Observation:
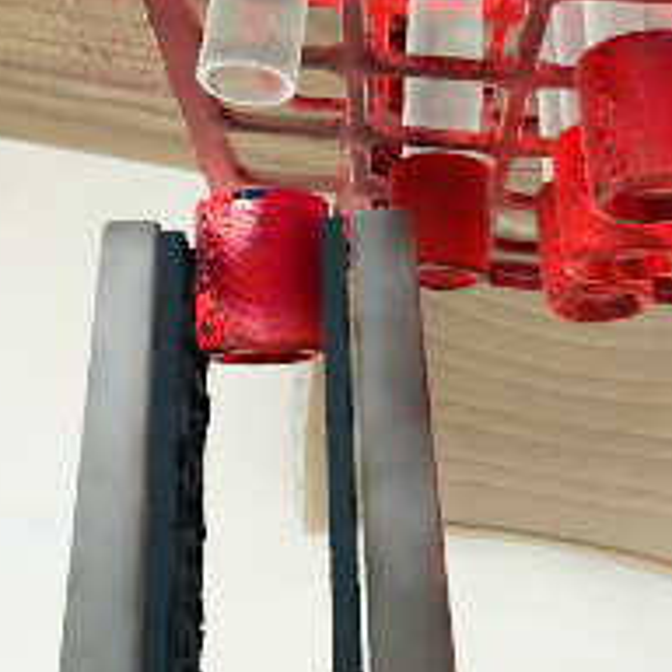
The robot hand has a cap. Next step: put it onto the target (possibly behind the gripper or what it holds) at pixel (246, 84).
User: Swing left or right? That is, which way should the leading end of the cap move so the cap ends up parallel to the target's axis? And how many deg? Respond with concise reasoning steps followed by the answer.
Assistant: Leading end at (261, 204)
10 mm back along its center line: (263, 297)
If it were straight, that would be at (248, 293)
The difference has a component of 16.2 px right
At about 9.57 px/mm, that's 16.2 / 9.57 = 1.7 mm
Its rear end leans asin(1.7 / 10) = 10° that way, so its leading end points left
So: Right, 10 degrees
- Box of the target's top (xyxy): [196, 59, 296, 107]
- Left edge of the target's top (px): (195, 76)
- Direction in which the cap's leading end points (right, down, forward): [-0.03, -0.96, 0.29]
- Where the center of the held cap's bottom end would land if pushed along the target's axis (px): (278, 90)
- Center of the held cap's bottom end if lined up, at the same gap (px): (227, 199)
